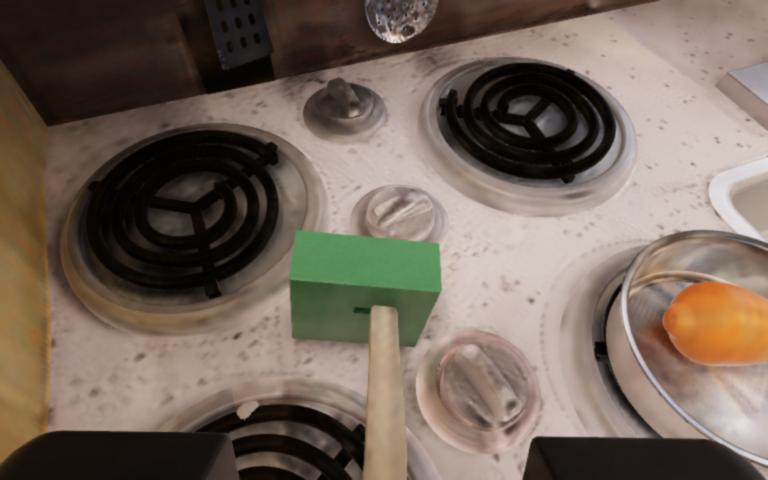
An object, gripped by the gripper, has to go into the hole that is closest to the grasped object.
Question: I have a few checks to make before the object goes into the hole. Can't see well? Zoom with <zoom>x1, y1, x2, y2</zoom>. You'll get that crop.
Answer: <zoom>300, 250, 470, 420</zoom>
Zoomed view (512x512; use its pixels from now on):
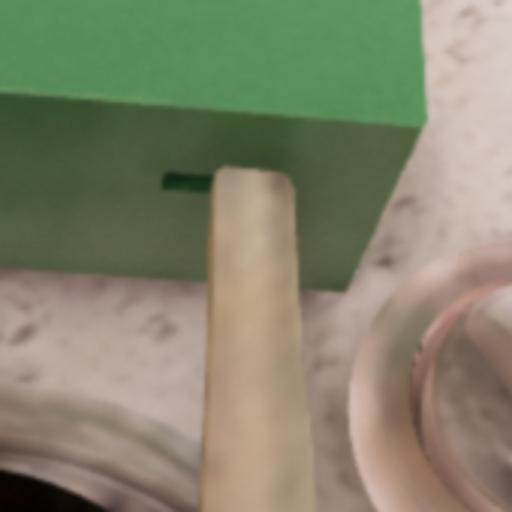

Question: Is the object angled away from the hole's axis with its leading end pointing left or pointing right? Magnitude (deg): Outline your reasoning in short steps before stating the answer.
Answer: Leading end at (252, 176)
30 mm back along its center line: (248, 390)
If it were straight, that would be at (246, 404)
The difference has a component of 1.1 px right
At about 8.55 px/mm, that's 1.1 / 8.55 = 0.1 mm
Its rear end leans asin(0.1 / 30) = 0° that way
So: 0 deg

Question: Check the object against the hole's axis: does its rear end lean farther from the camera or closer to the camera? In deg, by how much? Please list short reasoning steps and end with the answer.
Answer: If it were straight, the object would be seen about 63° from end-on
It's seen about 55° from end-on
Its rear end leans 63 - 55 = 8° closer to the camera, so its leading end points farther from the camera
So: 8 deg closer

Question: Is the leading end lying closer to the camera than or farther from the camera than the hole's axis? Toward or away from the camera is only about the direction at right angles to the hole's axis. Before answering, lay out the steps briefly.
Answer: Leading end at (252, 176), hole at (209, 184)
Gap along the axis ≈ 2.2 mm
Pushed straight in, it lands at (252, 161)
Its miss has a component of 24.3 px closer to the camera
Scale that way ≈ 3.5 px/mm
Offset = 24.3 / 3.5 = 6.9 mm
So: closer

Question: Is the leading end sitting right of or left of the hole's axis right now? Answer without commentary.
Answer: right

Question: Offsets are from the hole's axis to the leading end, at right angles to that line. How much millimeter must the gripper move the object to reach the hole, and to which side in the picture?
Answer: 5.6 mm to the left

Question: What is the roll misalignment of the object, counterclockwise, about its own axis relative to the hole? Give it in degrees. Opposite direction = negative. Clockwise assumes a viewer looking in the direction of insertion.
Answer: -1

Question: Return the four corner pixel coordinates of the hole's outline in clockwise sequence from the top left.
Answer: (164, 172), (258, 179), (253, 196), (160, 189)

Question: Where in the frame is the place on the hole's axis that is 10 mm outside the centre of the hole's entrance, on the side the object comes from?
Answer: (206, 253)

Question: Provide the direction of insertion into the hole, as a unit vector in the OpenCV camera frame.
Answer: [0.02, -0.82, 0.58]

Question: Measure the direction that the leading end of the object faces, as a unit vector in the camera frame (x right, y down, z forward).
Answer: [0.01, -0.73, 0.68]

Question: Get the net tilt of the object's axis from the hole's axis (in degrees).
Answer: 8
